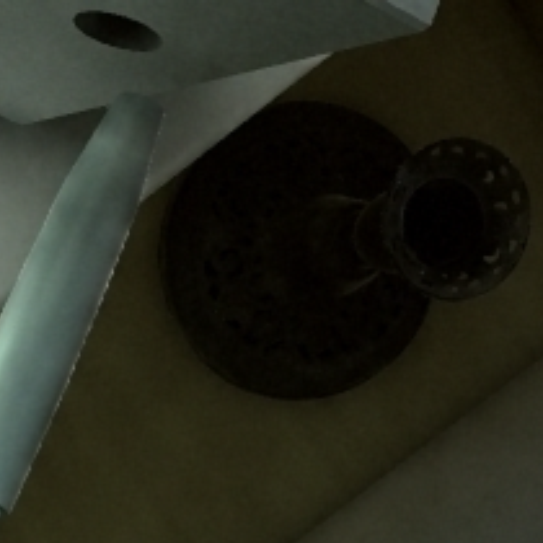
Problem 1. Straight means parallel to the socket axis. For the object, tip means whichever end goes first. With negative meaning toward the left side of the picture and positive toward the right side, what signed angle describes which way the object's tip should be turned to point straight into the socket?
-5°

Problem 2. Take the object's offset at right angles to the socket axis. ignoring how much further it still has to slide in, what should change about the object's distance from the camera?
make it closer

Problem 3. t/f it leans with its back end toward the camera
true

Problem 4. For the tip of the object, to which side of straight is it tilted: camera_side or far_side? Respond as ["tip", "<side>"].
["tip", "far_side"]

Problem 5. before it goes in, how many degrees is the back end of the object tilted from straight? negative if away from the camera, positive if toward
+9°

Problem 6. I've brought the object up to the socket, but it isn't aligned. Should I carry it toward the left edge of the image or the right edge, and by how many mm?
The left edge, 5.2 mm

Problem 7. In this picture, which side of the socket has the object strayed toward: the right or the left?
It has strayed toward the right.

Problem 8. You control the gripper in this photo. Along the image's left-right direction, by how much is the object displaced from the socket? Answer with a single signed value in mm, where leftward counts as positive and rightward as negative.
-5.2 mm
